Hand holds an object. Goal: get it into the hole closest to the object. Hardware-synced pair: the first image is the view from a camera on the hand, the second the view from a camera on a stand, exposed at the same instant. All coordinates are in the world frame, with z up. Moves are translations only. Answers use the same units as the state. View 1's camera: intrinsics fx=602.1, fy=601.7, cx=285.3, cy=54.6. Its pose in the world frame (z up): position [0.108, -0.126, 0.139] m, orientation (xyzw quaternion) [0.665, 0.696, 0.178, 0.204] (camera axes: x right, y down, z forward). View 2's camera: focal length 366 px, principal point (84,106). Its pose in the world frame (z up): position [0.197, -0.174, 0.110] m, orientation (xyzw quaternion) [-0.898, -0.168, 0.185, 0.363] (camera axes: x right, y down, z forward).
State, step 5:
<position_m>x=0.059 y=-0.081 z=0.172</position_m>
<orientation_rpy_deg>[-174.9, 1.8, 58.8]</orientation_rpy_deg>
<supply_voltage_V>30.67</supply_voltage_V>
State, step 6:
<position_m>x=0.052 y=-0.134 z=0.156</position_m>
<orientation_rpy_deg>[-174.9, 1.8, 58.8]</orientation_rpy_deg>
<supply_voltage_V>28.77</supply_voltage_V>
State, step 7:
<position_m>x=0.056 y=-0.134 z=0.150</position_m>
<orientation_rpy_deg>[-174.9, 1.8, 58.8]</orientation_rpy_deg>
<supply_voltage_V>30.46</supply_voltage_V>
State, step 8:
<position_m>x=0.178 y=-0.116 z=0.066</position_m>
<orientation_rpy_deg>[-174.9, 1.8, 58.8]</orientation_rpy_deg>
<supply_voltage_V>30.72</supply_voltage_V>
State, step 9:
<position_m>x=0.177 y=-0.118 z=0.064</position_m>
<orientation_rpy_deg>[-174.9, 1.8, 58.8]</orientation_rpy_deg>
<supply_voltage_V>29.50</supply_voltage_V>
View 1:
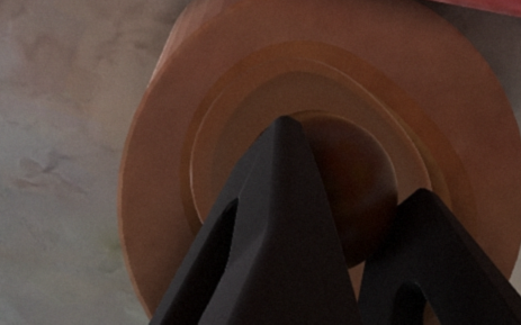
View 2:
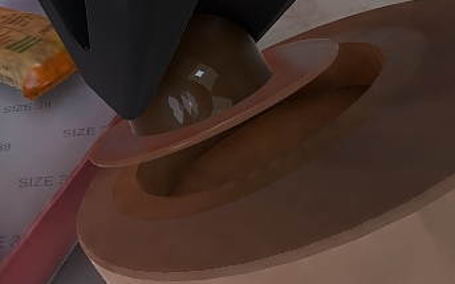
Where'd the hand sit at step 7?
x=0.056 y=-0.134 z=0.150
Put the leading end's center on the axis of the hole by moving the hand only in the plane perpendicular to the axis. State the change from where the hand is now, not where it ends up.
x=0.003 y=0.006 z=0.000
